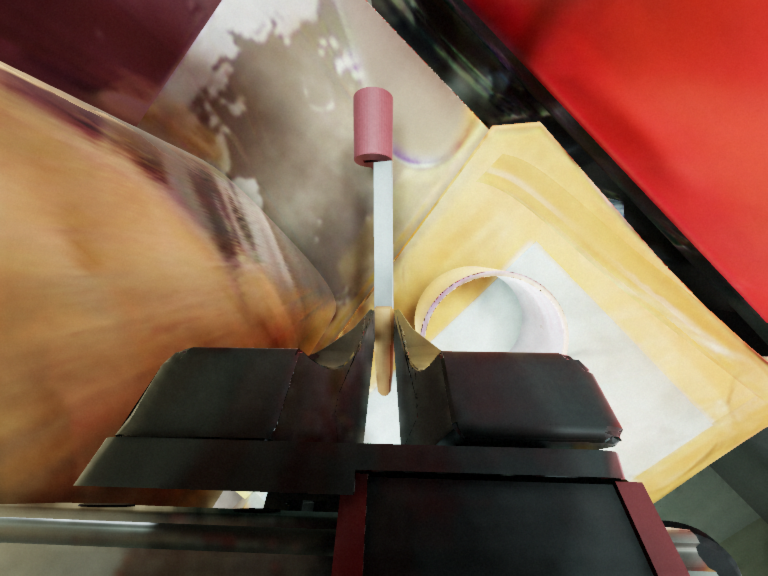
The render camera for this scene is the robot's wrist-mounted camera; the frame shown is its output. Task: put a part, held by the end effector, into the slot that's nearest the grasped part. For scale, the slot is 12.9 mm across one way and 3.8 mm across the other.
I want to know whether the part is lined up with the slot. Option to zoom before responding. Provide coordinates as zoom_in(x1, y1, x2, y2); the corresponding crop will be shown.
zoom_in(320, 130, 420, 230)
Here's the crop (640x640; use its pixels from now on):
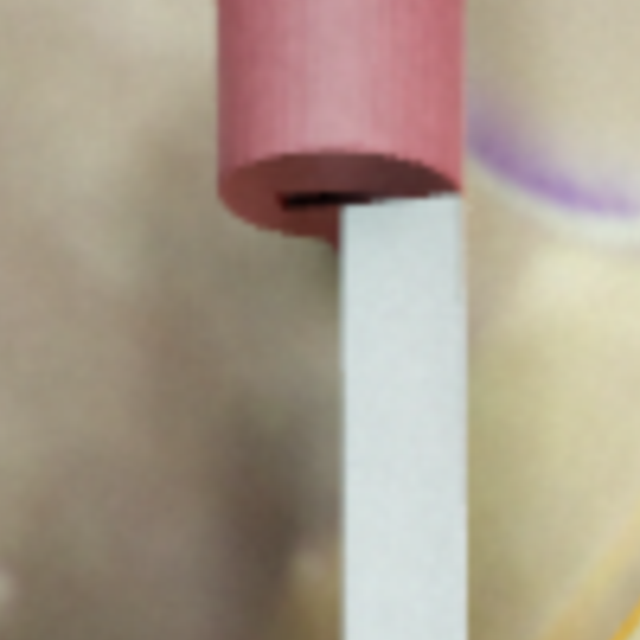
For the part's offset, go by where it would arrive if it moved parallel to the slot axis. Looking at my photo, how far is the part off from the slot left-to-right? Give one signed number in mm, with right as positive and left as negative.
+6.2 mm
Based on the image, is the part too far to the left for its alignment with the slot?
No
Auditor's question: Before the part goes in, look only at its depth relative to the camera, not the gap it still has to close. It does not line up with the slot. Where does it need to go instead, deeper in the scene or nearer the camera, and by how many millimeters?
Deeper in the scene, 5.0 mm
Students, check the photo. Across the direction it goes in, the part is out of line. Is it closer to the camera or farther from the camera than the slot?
Closer
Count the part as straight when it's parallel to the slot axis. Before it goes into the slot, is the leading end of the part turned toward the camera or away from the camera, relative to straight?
away
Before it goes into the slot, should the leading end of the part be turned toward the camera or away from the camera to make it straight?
toward
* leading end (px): (403, 205)
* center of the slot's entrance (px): (340, 199)
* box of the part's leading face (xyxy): [341, 192, 464, 218]
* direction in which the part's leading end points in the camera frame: [0.00, -1.00, 0.03]
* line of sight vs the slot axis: 71°
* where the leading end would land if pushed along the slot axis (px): (403, 180)
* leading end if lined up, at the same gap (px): (340, 222)
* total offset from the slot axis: 8.0 mm
